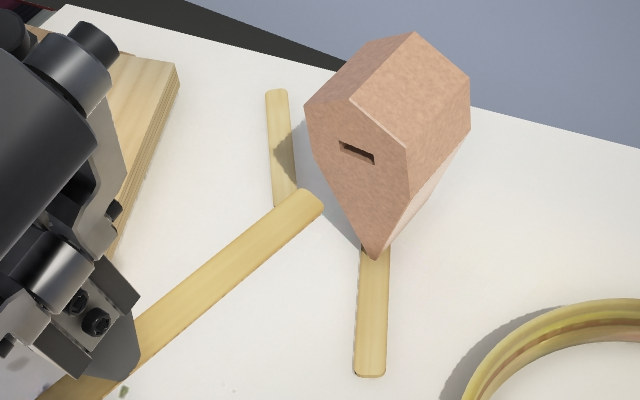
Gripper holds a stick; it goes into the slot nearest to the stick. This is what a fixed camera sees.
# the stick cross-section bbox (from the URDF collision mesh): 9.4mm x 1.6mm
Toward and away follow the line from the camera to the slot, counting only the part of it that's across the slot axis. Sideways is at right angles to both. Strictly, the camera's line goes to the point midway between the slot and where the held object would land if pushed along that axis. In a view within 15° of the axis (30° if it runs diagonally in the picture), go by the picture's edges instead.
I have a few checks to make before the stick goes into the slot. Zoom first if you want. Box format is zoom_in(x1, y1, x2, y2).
zoom_in(250, 110, 440, 300)
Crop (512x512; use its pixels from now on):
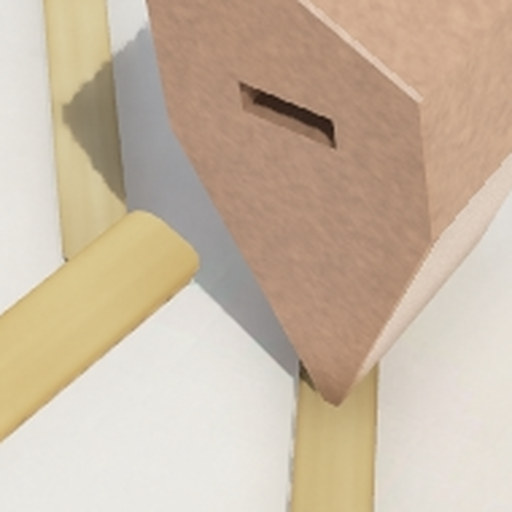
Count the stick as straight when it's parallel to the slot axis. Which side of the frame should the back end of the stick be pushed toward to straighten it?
Right
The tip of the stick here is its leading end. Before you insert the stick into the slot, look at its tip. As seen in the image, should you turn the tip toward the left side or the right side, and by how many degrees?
The left side, 6 degrees
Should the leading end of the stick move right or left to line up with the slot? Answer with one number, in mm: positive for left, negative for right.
0
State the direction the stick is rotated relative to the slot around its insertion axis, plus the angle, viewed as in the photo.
clockwise, 22°
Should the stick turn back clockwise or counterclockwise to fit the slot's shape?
counterclockwise
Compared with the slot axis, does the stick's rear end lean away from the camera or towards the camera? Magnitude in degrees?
Towards, 8 degrees
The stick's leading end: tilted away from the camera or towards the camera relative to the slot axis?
Away
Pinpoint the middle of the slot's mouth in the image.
(287, 115)
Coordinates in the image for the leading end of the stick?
(172, 236)
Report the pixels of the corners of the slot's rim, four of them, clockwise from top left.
(238, 80), (332, 120), (336, 150), (243, 110)
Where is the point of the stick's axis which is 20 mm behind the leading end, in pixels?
(46, 340)
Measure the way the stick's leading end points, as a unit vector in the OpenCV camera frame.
[0.61, -0.51, 0.61]
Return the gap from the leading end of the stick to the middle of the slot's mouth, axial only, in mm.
20 mm
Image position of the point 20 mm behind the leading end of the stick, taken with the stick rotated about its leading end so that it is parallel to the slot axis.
(51, 367)
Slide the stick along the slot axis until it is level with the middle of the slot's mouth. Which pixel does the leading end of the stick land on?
(285, 114)
